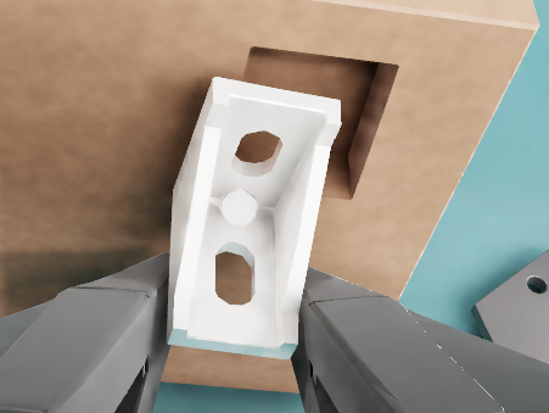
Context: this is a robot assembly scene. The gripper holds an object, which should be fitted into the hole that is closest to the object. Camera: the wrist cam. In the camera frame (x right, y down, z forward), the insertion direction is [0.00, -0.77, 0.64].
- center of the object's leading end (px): (253, 147)
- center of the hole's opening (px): (303, 129)
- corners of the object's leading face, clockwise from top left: (208, 75), (344, 99), (290, 208), (172, 190)
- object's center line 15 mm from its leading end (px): (252, 229)
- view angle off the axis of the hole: 47°
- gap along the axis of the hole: 3.1 mm
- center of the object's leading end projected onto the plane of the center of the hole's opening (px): (253, 132)
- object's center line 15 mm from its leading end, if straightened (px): (253, 225)
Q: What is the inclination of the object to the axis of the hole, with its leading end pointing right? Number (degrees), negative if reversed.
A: 1
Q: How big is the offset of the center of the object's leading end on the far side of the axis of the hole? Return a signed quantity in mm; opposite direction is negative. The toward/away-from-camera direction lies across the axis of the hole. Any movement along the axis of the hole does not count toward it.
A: 0.5
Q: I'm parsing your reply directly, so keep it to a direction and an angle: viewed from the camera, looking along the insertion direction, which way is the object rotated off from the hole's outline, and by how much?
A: clockwise 5°
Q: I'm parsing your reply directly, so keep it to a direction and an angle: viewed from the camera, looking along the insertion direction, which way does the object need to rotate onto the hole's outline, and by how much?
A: counterclockwise 5°
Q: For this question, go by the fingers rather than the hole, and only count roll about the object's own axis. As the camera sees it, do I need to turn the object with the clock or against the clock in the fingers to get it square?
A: against
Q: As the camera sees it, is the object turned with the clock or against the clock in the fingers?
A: with
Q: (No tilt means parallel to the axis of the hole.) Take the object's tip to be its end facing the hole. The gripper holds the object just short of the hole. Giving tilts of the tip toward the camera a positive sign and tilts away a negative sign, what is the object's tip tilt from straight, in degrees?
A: +3°
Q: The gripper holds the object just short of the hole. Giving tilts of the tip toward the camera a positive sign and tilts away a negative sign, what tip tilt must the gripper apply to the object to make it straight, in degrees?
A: -3°
